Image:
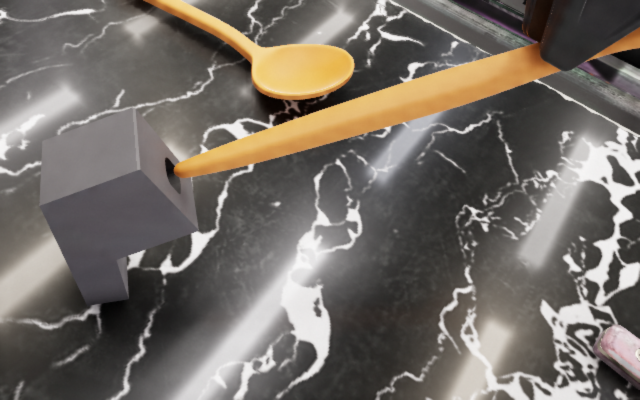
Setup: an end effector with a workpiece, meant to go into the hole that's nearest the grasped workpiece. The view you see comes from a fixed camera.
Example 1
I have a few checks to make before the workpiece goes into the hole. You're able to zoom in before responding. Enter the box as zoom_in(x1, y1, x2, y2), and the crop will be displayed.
zoom_in(100, 70, 260, 230)
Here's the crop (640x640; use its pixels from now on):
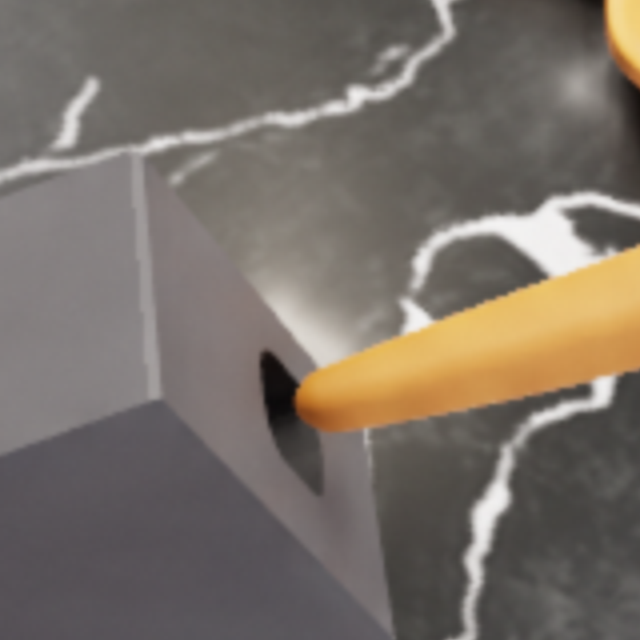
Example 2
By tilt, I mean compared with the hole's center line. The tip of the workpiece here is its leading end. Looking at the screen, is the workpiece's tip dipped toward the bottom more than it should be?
No
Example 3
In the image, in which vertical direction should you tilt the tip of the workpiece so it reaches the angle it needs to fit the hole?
Down
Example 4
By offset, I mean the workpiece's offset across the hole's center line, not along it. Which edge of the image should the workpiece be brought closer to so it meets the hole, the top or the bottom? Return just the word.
bottom
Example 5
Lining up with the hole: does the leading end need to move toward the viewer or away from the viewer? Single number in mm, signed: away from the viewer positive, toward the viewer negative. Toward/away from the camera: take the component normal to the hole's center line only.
1.3
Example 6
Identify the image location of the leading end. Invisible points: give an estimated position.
[297, 410]
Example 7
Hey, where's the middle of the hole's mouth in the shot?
[294, 423]
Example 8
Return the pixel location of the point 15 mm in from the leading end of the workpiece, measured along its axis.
[514, 343]
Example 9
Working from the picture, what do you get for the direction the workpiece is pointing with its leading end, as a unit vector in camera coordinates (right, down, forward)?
[-0.96, 0.29, 0.02]
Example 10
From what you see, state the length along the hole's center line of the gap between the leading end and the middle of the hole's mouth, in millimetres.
0.9
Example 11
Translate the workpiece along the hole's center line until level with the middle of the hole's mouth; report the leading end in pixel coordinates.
[283, 415]
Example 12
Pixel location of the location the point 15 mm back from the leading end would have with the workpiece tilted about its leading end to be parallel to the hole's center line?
[509, 333]
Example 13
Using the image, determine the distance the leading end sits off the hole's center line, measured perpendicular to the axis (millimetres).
1.5
